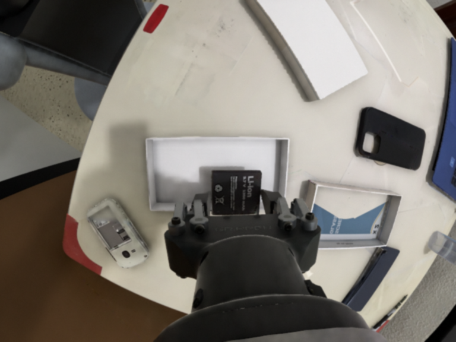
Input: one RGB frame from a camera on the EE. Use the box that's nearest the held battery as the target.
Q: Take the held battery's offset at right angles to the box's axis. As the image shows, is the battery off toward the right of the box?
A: Yes
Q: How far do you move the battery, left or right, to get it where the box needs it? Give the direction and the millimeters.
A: 19.4 mm left
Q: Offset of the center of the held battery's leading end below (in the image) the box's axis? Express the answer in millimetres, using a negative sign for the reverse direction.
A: +17.0
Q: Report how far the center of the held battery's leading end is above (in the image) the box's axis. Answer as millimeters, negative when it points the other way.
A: -17.0
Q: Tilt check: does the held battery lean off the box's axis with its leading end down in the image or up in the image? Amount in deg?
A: up, 6 degrees
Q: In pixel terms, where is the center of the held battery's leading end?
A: (235,192)
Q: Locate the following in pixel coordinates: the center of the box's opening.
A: (217,175)
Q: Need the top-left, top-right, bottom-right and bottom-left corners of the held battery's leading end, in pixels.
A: (211,169), (261,169), (258,212), (211,212)
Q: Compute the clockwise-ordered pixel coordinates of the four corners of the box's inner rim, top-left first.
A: (146,139), (288,139), (284,208), (151,209)
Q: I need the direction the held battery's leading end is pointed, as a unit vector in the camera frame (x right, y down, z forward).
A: [-0.01, -0.30, 0.95]
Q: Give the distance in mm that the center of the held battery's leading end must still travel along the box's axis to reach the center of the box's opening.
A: Can't tell exactly from nearly end-on: roughly 0 to 24 mm. A look from the side would settle it.
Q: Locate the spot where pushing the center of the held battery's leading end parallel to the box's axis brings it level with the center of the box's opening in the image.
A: (235,190)
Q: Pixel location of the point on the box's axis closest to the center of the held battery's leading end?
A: (217,177)
